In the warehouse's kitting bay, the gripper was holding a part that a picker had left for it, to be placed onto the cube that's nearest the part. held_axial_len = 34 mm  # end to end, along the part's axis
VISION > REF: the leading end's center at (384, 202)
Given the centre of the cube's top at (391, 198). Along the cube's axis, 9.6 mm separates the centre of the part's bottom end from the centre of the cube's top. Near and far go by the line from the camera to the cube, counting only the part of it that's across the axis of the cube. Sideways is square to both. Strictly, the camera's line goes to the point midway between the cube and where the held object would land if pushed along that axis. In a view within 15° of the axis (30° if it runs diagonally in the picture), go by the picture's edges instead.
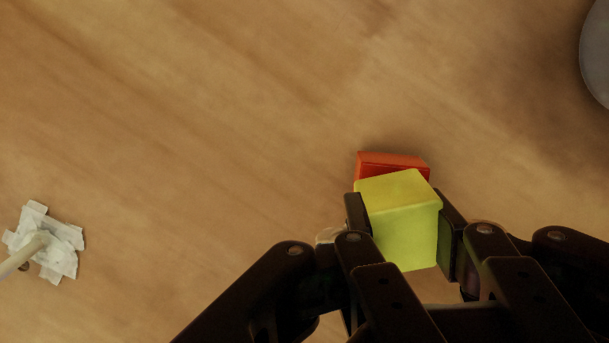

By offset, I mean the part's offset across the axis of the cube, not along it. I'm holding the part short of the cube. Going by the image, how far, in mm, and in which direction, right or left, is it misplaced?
3.6 mm, left

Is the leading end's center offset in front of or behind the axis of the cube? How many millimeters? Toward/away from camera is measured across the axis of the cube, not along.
In front, 2.8 mm

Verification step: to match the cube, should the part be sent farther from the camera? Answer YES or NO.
YES

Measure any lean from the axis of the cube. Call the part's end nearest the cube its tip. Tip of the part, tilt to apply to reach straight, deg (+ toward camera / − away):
-8°

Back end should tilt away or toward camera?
toward

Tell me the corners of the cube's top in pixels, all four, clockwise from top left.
(360, 162), (431, 168), (421, 233), (353, 226)

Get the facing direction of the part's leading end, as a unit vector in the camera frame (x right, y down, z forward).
[0.00, -0.35, 0.94]

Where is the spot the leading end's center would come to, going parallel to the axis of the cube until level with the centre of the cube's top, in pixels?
(382, 196)

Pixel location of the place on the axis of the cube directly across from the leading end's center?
(394, 204)
